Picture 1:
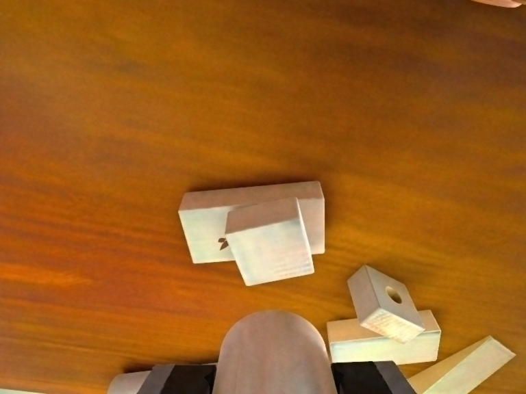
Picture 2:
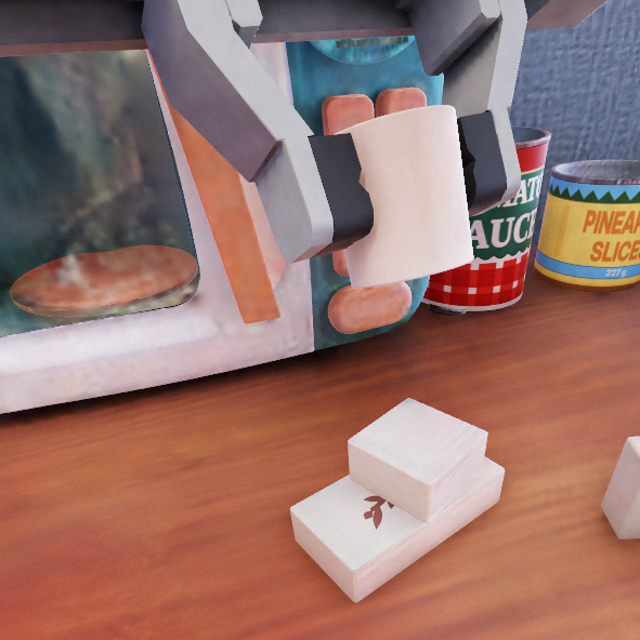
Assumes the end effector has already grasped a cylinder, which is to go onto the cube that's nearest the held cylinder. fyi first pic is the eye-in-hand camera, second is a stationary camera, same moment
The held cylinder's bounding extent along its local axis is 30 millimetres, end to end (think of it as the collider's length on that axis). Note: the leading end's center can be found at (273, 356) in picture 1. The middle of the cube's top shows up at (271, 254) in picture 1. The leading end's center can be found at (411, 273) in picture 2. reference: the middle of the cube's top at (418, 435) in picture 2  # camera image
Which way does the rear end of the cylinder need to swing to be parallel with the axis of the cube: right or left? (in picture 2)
Right
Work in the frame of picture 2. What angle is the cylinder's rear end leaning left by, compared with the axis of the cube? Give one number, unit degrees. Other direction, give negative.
+12
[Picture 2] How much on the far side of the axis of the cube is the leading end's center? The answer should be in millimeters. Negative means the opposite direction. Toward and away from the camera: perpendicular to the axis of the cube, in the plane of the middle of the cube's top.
+3.3
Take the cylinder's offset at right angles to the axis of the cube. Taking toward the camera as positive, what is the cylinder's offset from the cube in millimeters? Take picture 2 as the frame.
-3.3 mm
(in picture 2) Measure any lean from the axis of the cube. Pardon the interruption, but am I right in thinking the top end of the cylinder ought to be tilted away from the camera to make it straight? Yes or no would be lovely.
No
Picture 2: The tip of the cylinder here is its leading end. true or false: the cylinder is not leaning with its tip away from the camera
true
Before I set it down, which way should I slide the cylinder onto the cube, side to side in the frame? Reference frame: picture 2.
Right
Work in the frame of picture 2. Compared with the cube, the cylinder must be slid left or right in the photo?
Right
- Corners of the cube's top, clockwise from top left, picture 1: (223, 234), (300, 217), (315, 274), (246, 287)
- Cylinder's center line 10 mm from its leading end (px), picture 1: (274, 384)
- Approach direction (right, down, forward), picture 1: [0.00, -0.54, 0.84]
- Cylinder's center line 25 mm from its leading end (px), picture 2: (390, 153)
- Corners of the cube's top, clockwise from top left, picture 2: (345, 440), (408, 395), (490, 431), (430, 485)
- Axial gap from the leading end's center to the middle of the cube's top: 45.9 mm
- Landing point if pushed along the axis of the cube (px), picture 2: (406, 428)
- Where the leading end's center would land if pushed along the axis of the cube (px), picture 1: (269, 245)
